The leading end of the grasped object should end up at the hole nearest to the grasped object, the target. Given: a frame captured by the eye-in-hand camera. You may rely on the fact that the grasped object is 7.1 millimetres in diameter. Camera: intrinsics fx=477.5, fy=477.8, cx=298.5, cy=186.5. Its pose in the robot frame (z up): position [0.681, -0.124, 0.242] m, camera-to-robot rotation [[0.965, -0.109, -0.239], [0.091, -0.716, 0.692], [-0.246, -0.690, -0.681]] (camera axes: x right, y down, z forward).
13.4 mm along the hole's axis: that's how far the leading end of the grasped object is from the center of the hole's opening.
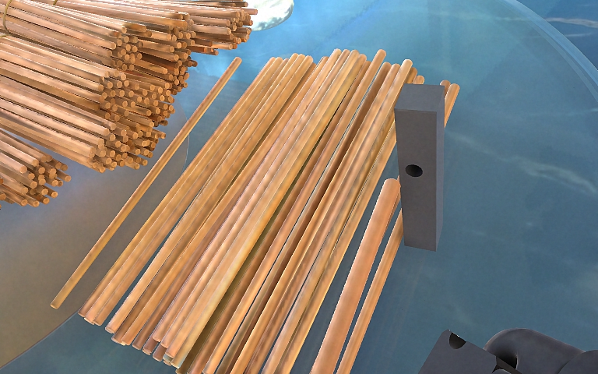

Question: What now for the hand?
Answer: Move the grasped object 7 mm right and 3 mm to the far side. Then guide it straight in.
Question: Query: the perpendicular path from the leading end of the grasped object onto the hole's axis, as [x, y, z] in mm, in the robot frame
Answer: [5.5, -1.7, -4.6]
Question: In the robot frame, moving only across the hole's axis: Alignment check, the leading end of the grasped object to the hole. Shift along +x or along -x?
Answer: +x
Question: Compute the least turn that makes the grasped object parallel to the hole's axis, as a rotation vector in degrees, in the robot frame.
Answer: [1, 0, 1]
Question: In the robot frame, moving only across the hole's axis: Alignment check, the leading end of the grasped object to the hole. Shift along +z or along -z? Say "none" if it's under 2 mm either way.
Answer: -z
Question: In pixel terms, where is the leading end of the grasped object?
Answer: [392, 183]
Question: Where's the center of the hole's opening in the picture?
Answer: [413, 170]
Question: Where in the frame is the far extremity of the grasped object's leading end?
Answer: [391, 188]
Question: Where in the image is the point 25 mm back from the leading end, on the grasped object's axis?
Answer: [376, 227]
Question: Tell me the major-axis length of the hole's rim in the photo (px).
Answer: 18 px
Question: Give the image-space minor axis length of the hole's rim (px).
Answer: 12 px
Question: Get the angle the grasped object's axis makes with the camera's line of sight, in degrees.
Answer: 49°
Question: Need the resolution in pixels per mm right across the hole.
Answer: 2.3
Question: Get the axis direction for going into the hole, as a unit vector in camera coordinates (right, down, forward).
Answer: [0.37, -0.72, 0.59]
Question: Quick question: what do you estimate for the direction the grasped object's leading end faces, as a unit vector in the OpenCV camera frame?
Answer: [0.38, -0.71, 0.59]
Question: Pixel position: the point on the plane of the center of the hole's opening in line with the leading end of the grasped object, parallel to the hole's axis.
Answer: [400, 162]
